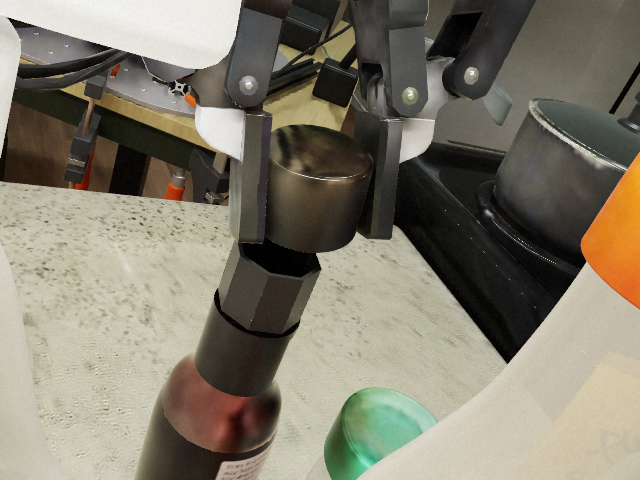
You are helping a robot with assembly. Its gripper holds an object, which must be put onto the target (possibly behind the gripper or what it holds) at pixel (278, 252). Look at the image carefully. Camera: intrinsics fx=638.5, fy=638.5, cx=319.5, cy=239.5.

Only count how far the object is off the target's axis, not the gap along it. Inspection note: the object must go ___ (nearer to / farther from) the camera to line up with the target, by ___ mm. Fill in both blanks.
Nearer to, 5.6 mm
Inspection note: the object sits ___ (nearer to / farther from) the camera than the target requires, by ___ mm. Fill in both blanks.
Farther from, 5.6 mm
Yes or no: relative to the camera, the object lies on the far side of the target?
Yes
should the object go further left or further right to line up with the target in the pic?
further left
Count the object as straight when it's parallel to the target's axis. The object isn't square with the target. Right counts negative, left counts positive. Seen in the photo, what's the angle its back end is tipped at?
7.8°
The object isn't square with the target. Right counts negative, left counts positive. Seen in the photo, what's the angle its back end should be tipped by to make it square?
-7.8°
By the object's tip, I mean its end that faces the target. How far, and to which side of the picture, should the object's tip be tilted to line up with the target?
7.8° to the left
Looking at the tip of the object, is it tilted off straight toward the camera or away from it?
Away
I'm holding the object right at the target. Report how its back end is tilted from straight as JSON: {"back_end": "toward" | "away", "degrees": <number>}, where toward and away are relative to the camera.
{"back_end": "toward", "degrees": 6.4}
